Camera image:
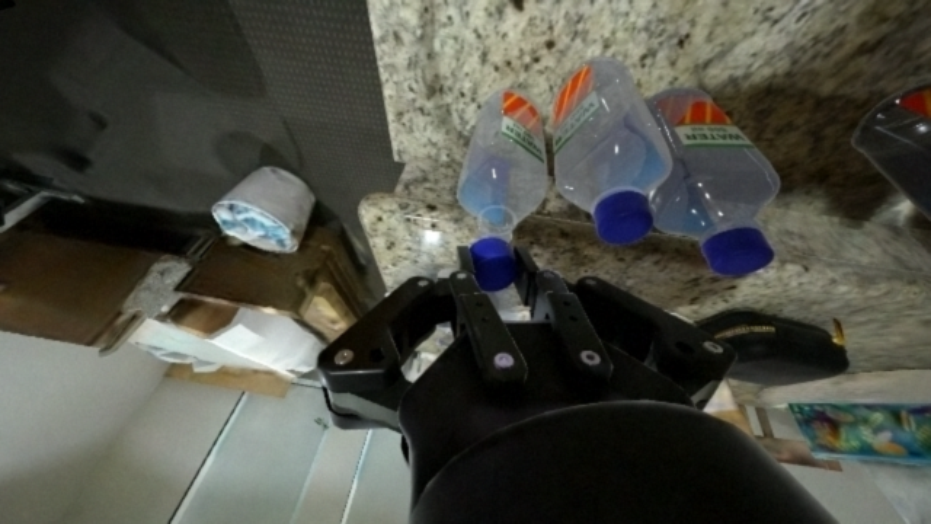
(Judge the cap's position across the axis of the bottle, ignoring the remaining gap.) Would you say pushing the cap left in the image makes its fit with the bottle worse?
Yes
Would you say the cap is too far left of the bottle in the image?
Yes
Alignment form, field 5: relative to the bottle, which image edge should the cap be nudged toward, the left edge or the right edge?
Right edge
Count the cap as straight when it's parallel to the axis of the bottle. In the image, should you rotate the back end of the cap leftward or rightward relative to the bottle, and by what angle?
Leftward, 11.2°
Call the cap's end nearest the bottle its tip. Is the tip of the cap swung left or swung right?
It's swung left.
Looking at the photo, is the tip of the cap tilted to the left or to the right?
To the left.
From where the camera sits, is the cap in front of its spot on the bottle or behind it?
in front
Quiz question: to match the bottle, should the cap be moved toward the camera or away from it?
Away from it
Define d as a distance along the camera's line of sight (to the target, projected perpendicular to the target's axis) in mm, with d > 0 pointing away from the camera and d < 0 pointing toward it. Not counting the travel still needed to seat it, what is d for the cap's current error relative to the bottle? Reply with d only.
-9.0
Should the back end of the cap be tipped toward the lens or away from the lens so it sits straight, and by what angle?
Away from the lens, 16.9°
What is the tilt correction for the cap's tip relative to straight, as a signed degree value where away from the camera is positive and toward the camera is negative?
-16.9°
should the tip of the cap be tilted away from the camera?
no
